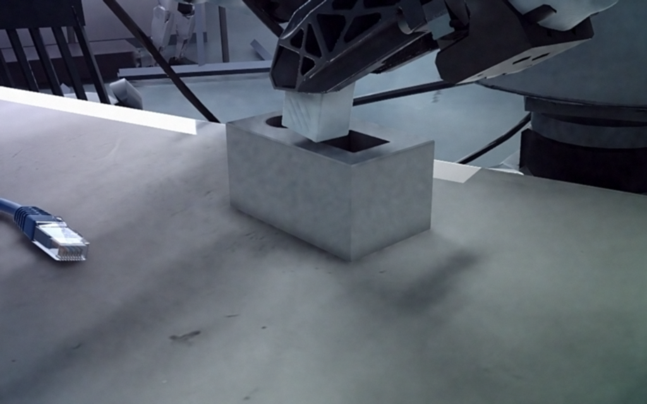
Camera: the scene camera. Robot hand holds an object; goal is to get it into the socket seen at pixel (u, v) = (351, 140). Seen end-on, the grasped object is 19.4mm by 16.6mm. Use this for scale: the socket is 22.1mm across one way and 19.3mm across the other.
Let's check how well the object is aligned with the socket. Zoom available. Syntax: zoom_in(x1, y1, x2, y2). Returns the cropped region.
zoom_in(170, 0, 450, 280)
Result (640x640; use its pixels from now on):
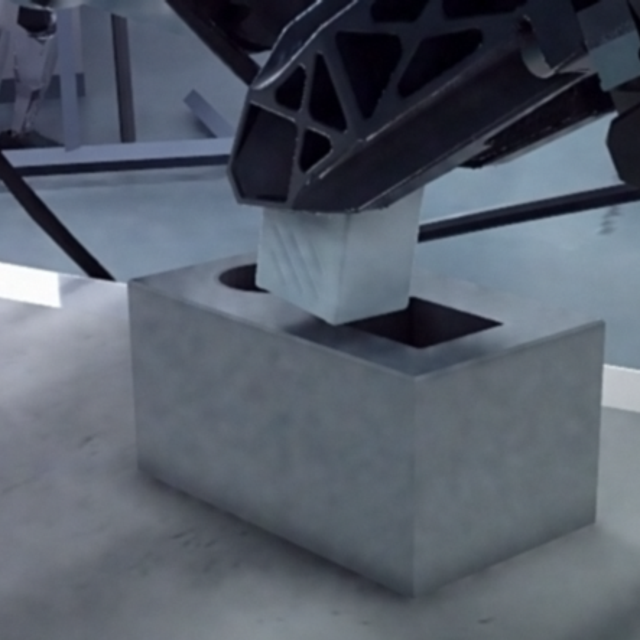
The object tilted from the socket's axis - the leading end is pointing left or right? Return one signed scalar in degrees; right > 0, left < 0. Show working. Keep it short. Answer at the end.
Leading end at (331, 297)
10 mm back along its center line: (338, 239)
If it were straight, that would be at (330, 237)
The difference has a component of 8.0 px right
At about 6.3 px/mm, that's 8.0 / 6.3 = 1.3 mm
Its rear end leans asin(1.3 / 10) = 7° that way, so its leading end points left
Final answer: -7
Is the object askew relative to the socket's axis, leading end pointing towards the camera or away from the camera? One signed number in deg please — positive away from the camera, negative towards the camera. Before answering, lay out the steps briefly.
If it were straight, the object would be seen about 74° from end-on
It's seen about 69° from end-on
Its rear end leans 74 - 69 = 5° towards the camera, so its leading end points away from the camera
Final answer: 5
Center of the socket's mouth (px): (415, 321)
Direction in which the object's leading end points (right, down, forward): [-0.12, 0.89, 0.44]
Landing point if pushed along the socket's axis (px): (331, 322)
